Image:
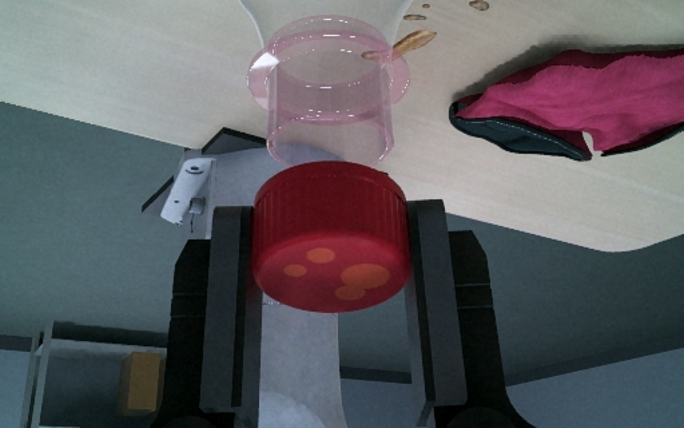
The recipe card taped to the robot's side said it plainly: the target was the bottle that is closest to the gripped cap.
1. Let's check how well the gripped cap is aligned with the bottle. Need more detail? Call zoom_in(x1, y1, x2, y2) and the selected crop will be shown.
zoom_in(220, 70, 470, 320)
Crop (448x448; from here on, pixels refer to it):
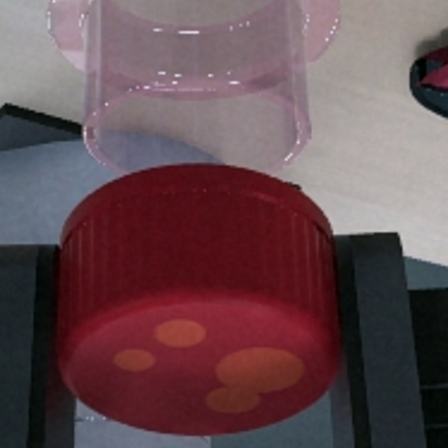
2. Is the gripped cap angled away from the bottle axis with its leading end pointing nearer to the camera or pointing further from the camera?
Further
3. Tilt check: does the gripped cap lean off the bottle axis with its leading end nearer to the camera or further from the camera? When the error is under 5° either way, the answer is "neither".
Further
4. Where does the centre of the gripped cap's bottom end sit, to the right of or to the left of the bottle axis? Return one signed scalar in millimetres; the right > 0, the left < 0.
-0.1
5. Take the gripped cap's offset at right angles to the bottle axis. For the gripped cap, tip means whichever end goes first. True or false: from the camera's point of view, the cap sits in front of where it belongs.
False
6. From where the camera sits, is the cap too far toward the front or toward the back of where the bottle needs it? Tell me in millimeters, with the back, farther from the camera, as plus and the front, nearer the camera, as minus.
+3.3 mm
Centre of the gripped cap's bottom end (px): (197, 248)
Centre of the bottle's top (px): (197, 140)
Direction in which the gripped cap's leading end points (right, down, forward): [-0.01, -0.82, 0.57]
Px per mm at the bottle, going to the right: 9.2
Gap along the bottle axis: 11.4 mm
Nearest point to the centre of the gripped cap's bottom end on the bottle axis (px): (197, 236)
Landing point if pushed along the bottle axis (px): (196, 153)
